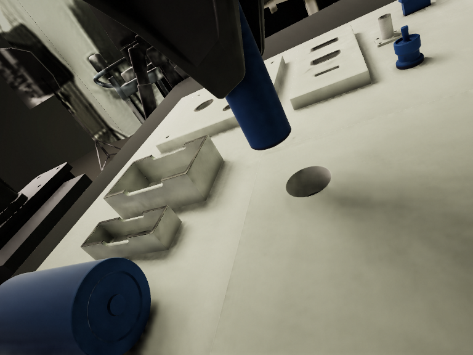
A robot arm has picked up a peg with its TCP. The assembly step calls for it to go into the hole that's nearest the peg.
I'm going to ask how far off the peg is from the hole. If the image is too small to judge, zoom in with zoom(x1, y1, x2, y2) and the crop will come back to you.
zoom(200, 80, 380, 260)
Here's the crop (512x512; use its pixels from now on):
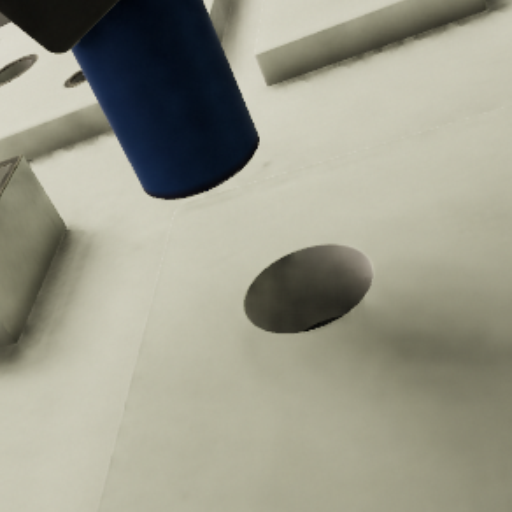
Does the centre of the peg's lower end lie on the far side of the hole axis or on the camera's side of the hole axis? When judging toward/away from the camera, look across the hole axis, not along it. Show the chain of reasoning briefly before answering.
Bottom at [201, 164], hole at [306, 286]
Gap along the axis ≈ 21.3 mm
Pushed straight in, it lands at [261, 288]
Its miss has a component of 15.8 px away from the camera
Scale that way ≈ 4.4 px/mm
Offset = 15.8 / 4.4 = 3.6 mm
Final answer: far side
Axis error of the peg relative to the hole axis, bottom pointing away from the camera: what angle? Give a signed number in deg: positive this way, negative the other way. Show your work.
If it were straight, the peg would be seen about 64° from end-on
It's seen about 64° from end-on
Its back end leans 64 - 64 = 0°
Final answer: 0
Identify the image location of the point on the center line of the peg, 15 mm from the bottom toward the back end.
[151, 58]
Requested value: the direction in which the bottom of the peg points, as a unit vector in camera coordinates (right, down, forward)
[0.44, 0.75, 0.49]
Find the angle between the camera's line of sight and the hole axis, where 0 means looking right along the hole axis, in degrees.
53
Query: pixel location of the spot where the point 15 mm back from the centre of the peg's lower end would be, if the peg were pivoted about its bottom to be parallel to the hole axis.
[150, 59]
